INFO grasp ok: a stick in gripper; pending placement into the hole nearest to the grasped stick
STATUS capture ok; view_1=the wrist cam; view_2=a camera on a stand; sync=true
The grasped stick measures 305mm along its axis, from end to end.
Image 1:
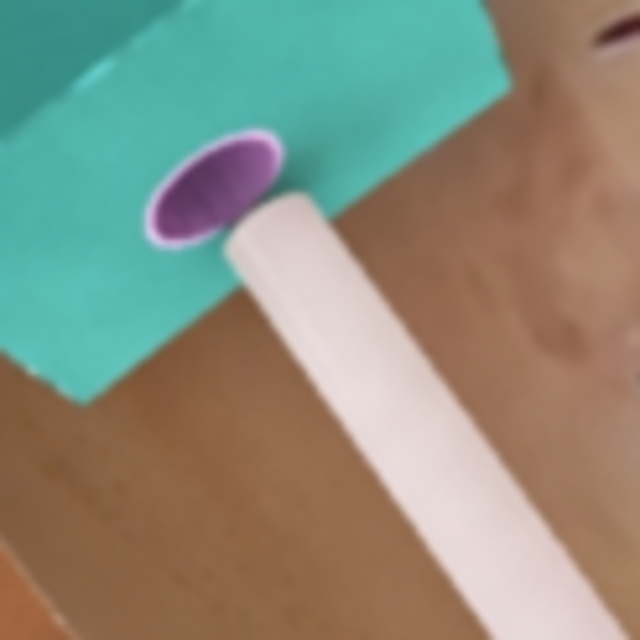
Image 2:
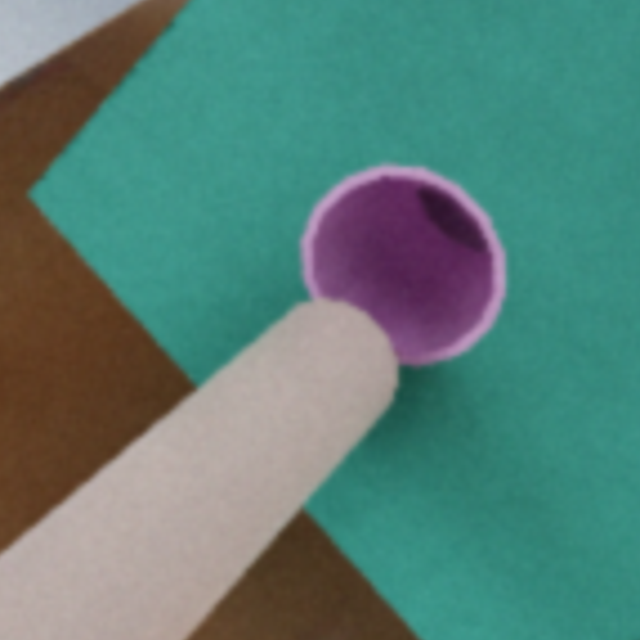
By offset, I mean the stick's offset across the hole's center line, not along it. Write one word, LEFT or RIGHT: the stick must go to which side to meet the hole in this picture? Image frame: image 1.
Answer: LEFT

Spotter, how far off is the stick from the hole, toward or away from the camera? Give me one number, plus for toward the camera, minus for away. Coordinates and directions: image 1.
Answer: -8.8 mm
